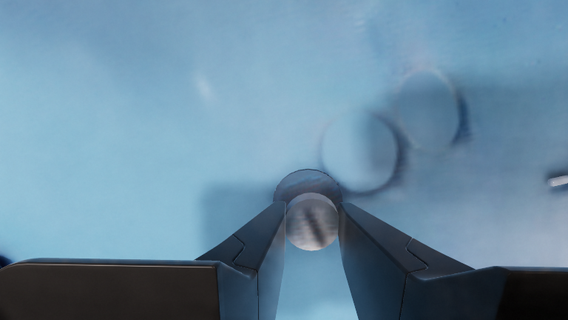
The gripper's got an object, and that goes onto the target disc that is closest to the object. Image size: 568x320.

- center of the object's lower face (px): [310, 217]
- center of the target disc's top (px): [307, 203]
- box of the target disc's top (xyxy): [272, 170, 342, 234]
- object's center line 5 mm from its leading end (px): [311, 224]
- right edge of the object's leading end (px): [337, 214]
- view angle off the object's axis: 26°
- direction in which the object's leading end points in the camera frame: [0.01, -0.26, 0.97]
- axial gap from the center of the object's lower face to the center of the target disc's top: 17.4 mm
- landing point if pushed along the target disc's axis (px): [308, 199]
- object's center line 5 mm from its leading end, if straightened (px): [311, 224]

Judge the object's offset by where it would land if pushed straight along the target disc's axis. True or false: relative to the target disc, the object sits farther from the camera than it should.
False

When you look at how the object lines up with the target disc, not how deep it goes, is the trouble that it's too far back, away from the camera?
No
